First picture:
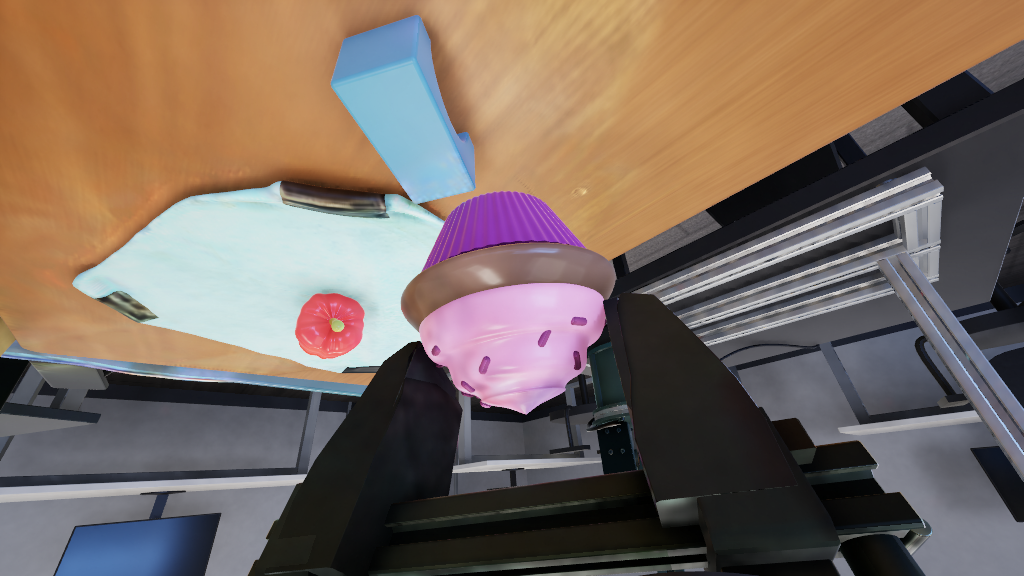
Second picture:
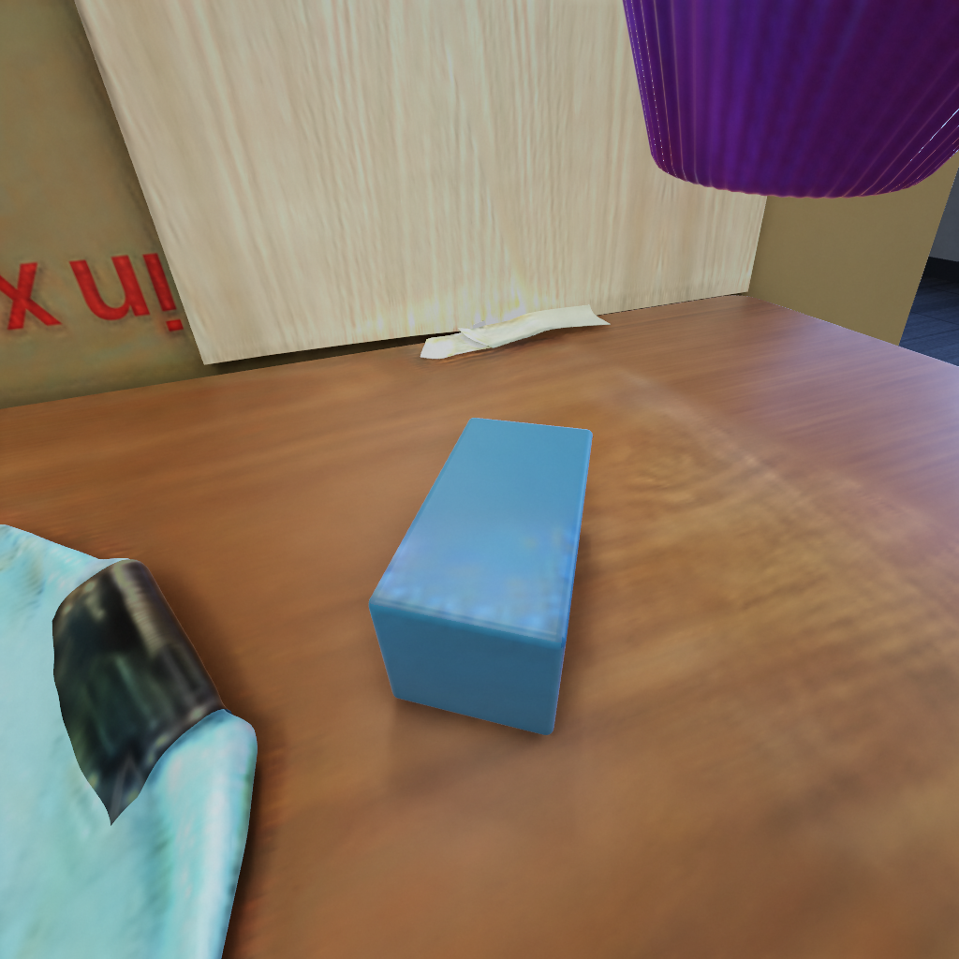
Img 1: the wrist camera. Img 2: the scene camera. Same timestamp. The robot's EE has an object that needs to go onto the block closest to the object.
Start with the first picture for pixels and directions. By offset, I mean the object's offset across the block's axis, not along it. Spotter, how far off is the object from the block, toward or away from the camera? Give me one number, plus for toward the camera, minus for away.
+19.6 mm
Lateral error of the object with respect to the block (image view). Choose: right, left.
Right
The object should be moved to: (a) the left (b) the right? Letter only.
a
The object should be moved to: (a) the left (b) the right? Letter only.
a
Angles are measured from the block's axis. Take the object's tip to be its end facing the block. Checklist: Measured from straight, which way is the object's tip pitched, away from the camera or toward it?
The tip is pitched 5° toward the camera.
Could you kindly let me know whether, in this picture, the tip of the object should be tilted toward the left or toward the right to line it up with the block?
The tip should be tilted toward the right.
